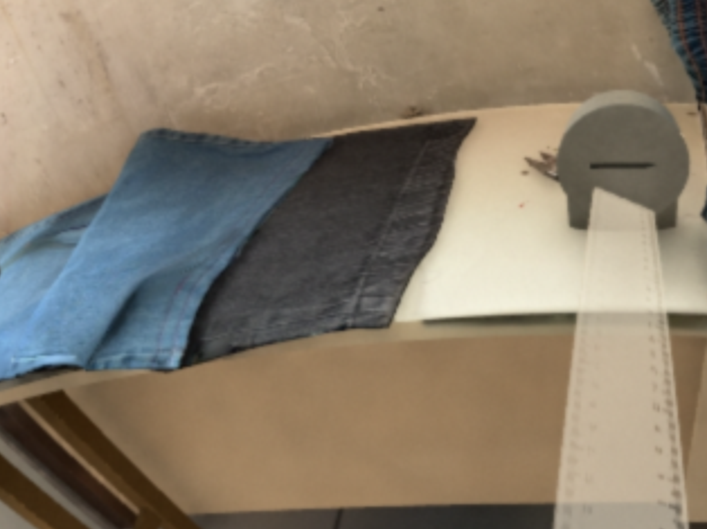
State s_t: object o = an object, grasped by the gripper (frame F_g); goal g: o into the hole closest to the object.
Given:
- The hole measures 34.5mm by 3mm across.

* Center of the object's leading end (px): (623, 200)
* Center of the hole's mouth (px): (623, 165)
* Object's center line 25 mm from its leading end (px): (623, 215)

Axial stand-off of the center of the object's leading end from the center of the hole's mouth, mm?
Hard to tell from this far: probably 0 to 12 mm. A closer look would help.
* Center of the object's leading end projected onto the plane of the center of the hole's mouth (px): (623, 197)

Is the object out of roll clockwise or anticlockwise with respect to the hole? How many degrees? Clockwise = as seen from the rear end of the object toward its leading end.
Clockwise, 25 deg

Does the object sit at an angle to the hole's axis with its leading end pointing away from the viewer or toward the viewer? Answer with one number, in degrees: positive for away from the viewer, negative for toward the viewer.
1

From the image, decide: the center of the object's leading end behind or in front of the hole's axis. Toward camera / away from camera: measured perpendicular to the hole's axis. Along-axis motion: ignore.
Behind

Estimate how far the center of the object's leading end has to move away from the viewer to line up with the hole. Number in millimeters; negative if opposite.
-19

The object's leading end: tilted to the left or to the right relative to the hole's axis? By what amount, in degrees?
0 deg
